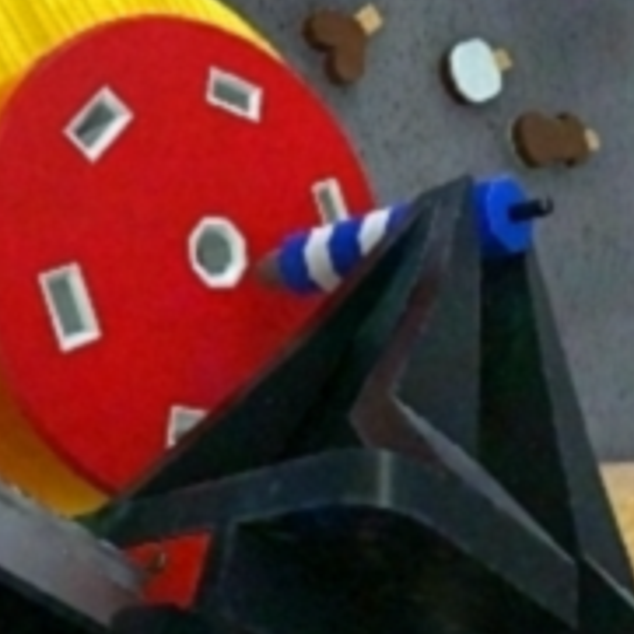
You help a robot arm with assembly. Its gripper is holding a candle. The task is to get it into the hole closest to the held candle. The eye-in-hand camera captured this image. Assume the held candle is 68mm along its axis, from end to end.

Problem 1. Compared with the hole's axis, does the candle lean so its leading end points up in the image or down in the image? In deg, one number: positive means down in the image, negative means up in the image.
0
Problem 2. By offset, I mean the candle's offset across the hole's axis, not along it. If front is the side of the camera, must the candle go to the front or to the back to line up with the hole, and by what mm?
To the front, 2.6 mm.
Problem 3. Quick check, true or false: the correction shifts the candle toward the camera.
True
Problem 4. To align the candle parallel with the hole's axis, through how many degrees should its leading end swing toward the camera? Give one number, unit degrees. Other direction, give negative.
0
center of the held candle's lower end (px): (263, 274)
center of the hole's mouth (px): (218, 252)
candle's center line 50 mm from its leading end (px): (458, 227)
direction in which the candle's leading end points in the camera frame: [-0.70, 0.24, 0.68]
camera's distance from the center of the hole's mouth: 20.8 cm
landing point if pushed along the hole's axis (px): (236, 281)
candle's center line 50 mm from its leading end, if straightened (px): (456, 225)
